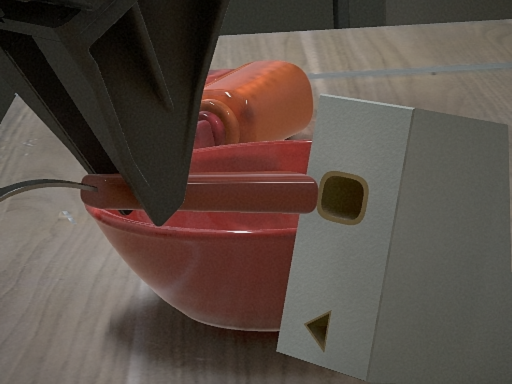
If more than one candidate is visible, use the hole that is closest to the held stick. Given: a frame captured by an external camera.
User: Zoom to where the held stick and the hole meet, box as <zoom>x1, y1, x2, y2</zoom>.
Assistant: <zoom>140, 40, 370, 270</zoom>
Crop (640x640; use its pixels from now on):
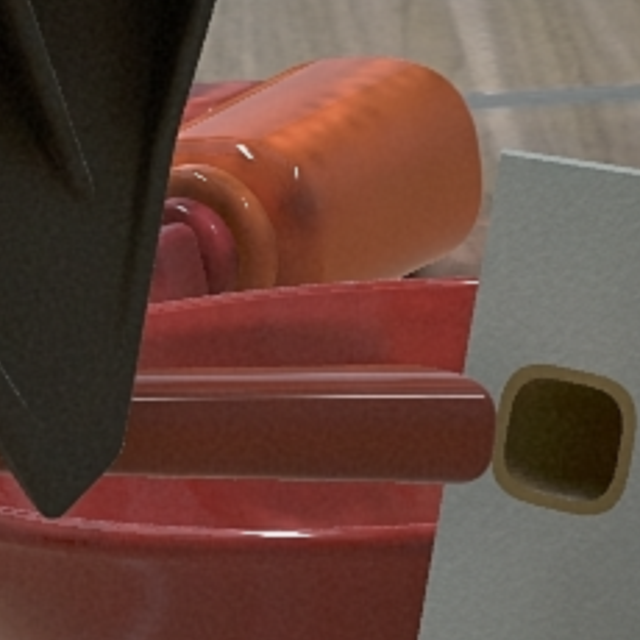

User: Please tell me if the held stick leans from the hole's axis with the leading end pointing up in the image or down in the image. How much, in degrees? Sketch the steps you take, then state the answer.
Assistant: Leading end at (457, 424)
30 mm back along its center line: (263, 426)
If it were straight, that would be at (265, 399)
The difference has a component of 27.4 px down in the image
At about 8.51 px/mm, that's 27.4 / 8.51 = 3.2 mm
Its rear end leans asin(3.2 / 30) = 6° that way, so its leading end points up in the image
Final answer: up, 6 deg
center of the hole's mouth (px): (562, 439)
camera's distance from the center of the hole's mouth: 61.7 cm
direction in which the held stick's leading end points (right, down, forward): [0.78, -0.01, 0.63]
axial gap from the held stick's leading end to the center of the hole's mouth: 15.9 mm
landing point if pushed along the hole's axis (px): (554, 437)
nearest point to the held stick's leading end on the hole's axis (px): (465, 426)
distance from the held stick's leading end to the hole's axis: 1.6 mm
